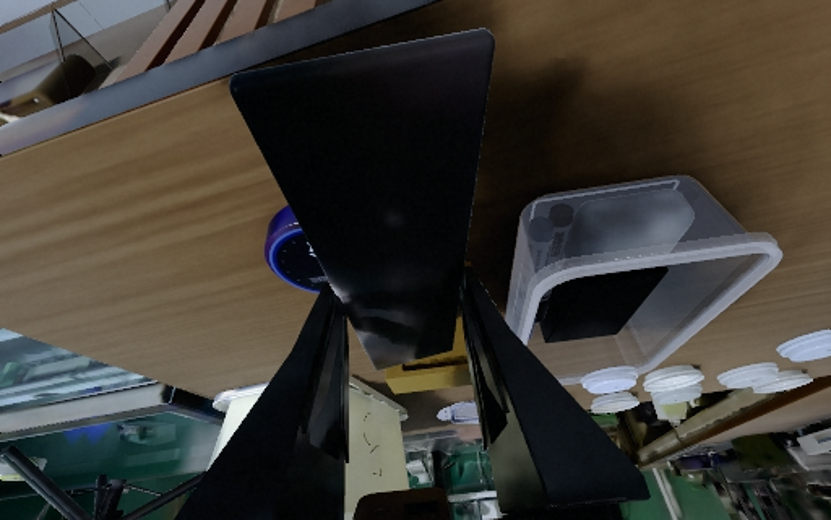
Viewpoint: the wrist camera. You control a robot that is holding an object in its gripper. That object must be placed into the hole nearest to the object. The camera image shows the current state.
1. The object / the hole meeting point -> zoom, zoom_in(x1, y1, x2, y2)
zoom_in(270, 160, 590, 480)
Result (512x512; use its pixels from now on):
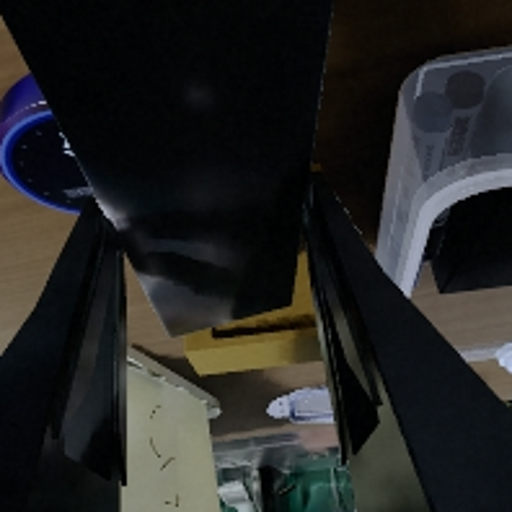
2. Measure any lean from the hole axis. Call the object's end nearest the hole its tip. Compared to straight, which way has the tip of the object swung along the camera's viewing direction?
Away from the camera
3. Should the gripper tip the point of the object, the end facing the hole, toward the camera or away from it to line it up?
Toward the camera
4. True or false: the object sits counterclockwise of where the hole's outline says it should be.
True.
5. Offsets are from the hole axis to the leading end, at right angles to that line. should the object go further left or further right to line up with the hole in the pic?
further right
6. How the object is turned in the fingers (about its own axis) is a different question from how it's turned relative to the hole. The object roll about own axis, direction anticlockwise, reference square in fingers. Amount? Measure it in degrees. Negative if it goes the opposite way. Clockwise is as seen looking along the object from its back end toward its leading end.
10
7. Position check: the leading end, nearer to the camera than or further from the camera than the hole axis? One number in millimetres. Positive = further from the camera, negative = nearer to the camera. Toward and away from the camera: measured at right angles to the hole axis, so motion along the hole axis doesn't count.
-2
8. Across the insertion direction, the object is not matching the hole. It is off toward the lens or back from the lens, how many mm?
Toward the lens, 2 mm.
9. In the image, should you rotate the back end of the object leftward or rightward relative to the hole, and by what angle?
Leftward, 4°
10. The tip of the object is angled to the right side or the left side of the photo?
It is angled to the left side.
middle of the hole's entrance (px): (269, 325)
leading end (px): (230, 316)
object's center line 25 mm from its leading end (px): (226, 294)
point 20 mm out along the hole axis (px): (264, 307)
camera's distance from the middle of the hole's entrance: 24.7 cm
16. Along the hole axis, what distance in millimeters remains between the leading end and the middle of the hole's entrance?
Unclear from this far: about 16 to 41 mm. A closer look would help.
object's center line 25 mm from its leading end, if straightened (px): (219, 290)
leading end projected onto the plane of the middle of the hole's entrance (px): (239, 339)
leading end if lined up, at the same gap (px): (262, 301)
